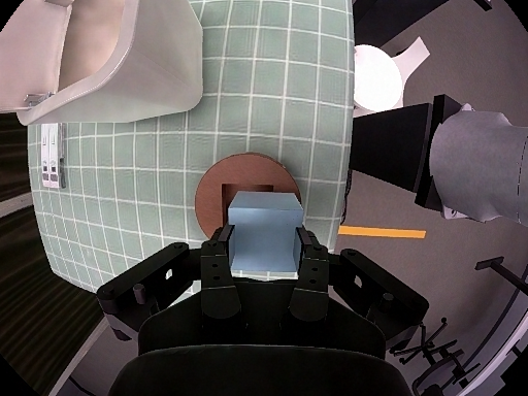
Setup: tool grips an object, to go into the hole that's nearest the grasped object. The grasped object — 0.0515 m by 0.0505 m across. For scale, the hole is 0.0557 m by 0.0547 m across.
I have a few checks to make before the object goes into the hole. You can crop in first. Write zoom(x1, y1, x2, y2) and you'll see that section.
zoom(210, 120, 380, 290)
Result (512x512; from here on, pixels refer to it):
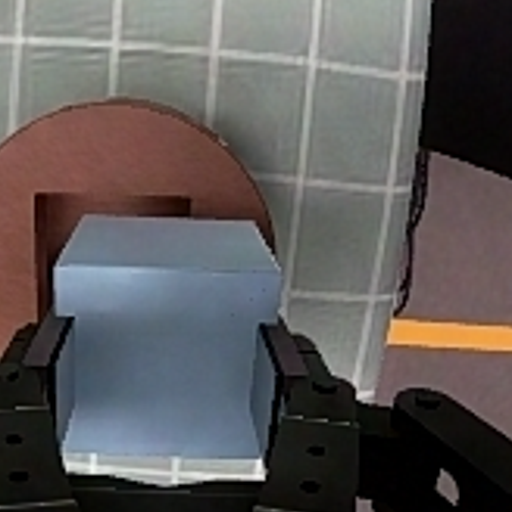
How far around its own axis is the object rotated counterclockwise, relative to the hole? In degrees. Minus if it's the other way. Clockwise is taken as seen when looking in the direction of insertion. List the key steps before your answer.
Across its leading end, its midline runs from [82, 293] to [248, 299]
Matched to the hole, that would run from [82, 293] to [248, 299]
So it's rolled about 0°
Answer: 0
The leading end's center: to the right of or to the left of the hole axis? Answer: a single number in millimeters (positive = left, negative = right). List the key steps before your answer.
Leading end at [165, 296], hole at [111, 268]
Gap along the axis ≈ 34.7 mm
Pushed straight in, it lands at [165, 263]
Its miss has a component of 52.9 px right
Scale that way ≈ 2.78 px/mm
Offset = 52.9 / 2.78 = 19.0 mm
Answer: -19.0
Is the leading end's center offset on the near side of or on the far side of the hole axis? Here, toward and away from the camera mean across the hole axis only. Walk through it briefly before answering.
Leading end at [165, 296], hole at [111, 268]
Gap along the axis ≈ 34.7 mm
Pushed straight in, it lands at [165, 263]
Its miss has a component of 12.2 px to the near side
Scale that way ≈ 2.63 px/mm
Offset = 12.2 / 2.63 = 4.6 mm
Answer: Near side
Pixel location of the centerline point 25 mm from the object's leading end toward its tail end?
[165, 327]
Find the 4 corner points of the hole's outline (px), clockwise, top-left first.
[34, 192], [191, 197], [185, 340], [37, 334]
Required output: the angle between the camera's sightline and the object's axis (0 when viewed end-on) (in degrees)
20
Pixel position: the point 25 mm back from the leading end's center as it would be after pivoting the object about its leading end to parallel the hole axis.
[165, 328]
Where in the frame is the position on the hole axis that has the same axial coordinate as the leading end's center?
[102, 302]
